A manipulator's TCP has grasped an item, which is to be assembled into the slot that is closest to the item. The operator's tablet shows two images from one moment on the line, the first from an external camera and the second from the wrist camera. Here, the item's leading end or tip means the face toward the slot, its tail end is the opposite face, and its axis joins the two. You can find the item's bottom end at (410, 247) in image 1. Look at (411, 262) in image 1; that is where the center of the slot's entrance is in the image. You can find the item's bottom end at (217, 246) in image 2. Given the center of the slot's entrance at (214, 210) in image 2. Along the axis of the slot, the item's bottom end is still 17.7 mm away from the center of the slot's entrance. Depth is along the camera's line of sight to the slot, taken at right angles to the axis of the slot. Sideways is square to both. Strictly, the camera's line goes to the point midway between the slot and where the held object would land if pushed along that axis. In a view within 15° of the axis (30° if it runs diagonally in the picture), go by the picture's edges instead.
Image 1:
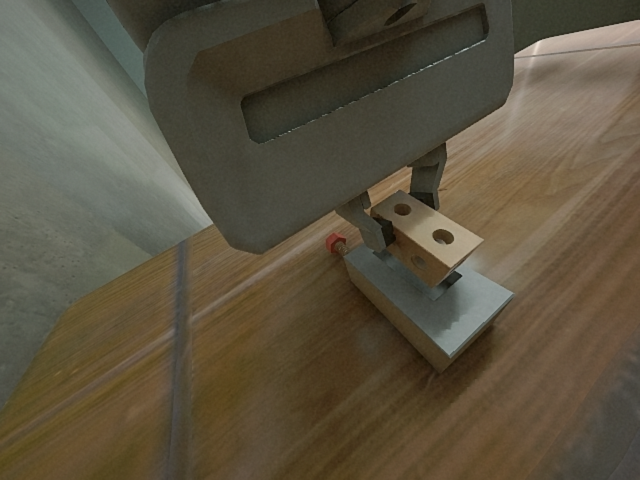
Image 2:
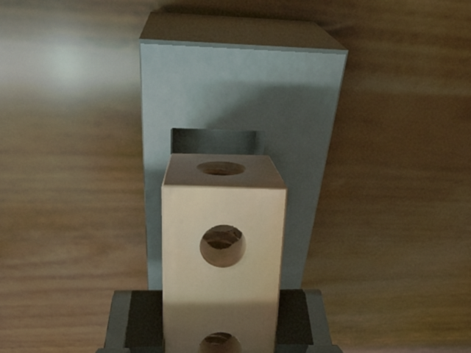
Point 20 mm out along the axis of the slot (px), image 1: (412, 246)
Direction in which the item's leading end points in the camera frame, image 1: [0.15, 0.57, 0.81]
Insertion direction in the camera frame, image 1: [0.29, 0.68, 0.67]
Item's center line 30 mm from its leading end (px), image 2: (221, 300)
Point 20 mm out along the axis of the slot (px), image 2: (217, 246)
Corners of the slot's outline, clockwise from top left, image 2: (170, 127), (266, 130), (248, 276), (170, 276)
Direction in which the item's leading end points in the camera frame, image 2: [-0.07, -0.30, 0.95]
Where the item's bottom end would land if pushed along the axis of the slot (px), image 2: (214, 214)
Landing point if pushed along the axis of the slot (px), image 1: (409, 261)
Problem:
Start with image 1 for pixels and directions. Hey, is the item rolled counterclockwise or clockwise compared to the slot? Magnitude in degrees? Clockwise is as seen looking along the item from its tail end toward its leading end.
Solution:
Counterclockwise, 1.0°
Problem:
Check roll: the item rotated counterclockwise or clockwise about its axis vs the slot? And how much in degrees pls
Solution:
Counterclockwise, 1.0°
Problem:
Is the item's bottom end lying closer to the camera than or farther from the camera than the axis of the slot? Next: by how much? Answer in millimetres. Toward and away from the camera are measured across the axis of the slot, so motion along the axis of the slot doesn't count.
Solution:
Farther, 1 mm
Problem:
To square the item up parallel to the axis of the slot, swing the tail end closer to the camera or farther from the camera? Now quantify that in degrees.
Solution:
Farther, 6.7°
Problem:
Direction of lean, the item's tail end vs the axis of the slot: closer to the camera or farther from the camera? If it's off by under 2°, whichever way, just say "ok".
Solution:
Closer
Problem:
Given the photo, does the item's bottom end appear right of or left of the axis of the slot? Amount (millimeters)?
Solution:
Left, 2 mm
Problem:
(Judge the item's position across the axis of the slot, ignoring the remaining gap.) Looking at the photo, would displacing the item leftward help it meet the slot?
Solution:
No
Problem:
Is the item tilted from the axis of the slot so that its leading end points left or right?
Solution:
Left
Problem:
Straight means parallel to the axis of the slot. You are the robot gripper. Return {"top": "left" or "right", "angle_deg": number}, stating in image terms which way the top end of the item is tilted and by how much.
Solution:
{"top": "right", "angle_deg": 11.0}
